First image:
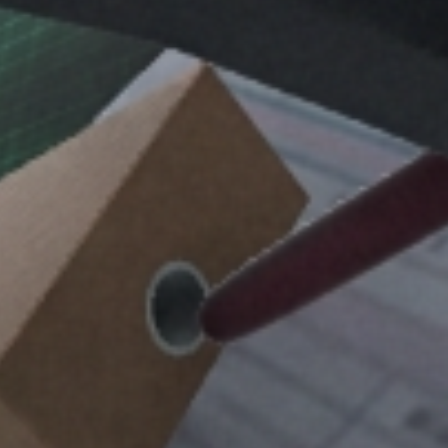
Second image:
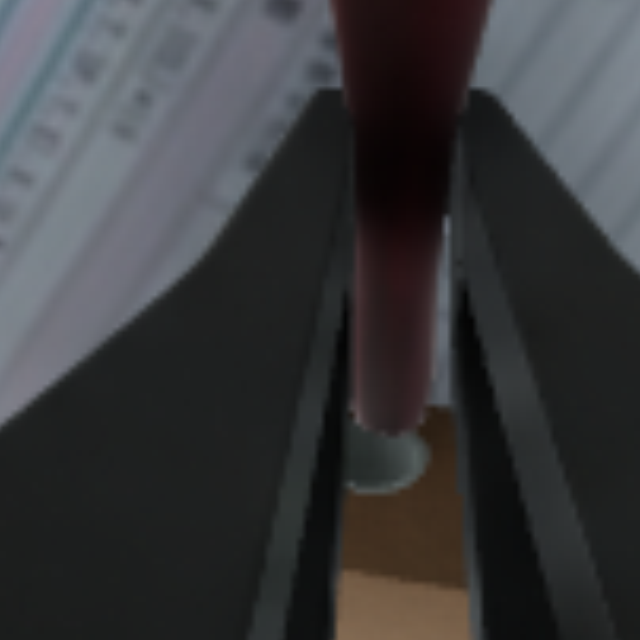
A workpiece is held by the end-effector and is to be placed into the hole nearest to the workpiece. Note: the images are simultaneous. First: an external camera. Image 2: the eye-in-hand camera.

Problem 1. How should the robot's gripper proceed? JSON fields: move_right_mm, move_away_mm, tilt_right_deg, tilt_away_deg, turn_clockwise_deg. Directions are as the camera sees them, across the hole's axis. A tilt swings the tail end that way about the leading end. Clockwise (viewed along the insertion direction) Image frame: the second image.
{"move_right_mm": -1.9, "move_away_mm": -2.2, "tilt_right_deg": 0, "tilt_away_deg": 12, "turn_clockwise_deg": 0}
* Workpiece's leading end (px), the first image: (212, 322)
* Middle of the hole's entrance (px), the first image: (179, 308)
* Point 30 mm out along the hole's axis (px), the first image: (391, 234)
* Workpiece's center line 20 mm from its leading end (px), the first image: (323, 255)
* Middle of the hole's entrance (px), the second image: (370, 455)
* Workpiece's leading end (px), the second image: (388, 419)
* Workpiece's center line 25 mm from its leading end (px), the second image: (393, 325)
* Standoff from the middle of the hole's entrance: 4.3 mm
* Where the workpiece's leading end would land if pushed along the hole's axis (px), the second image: (388, 439)
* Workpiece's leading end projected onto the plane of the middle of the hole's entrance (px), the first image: (186, 330)
